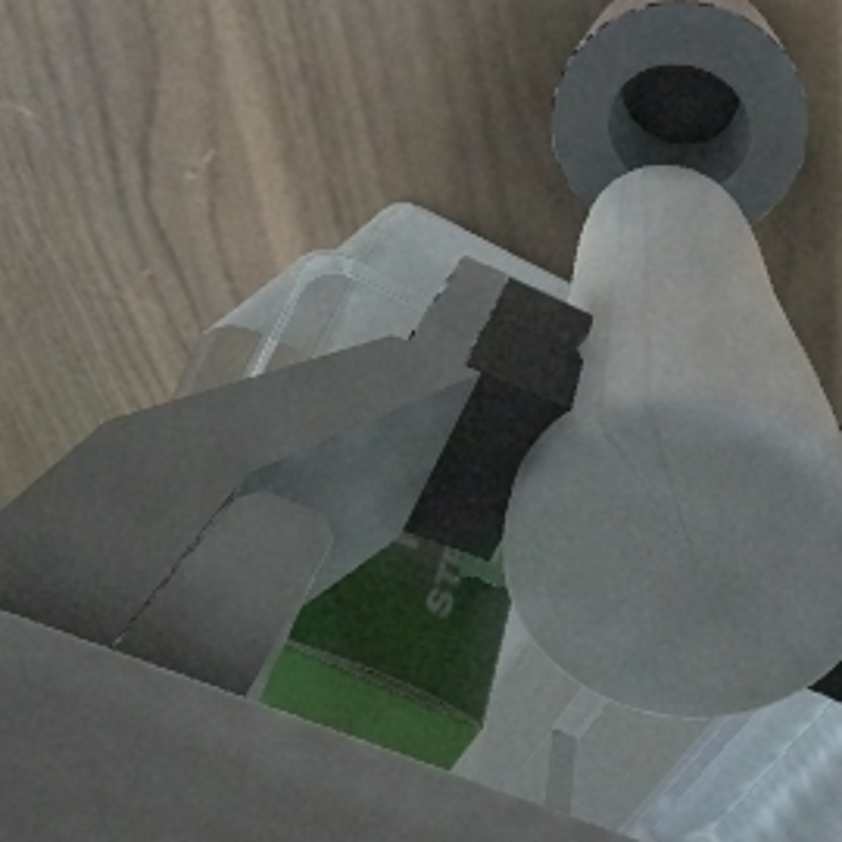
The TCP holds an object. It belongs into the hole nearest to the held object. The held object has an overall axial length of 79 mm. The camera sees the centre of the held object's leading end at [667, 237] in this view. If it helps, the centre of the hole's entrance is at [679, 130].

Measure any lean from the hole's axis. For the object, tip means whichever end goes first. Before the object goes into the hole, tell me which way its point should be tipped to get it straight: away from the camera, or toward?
Toward
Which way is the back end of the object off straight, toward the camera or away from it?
Toward the camera, by 8°.
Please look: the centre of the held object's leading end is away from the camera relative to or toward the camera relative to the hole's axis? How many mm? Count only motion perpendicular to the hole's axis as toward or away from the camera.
Away, 12.3 mm
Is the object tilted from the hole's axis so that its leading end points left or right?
Left
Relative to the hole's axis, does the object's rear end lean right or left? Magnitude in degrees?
Right, 3°
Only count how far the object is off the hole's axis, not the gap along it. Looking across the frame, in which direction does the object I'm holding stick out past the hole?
To the left.
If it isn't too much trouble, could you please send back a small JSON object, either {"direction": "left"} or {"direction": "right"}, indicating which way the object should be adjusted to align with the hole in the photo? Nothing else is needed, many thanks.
{"direction": "right"}
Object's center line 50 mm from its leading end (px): [679, 376]
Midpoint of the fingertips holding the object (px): [678, 404]
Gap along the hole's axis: 27.8 mm
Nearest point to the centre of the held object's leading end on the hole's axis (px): [678, 178]
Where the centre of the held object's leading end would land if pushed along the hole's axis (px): [670, 180]
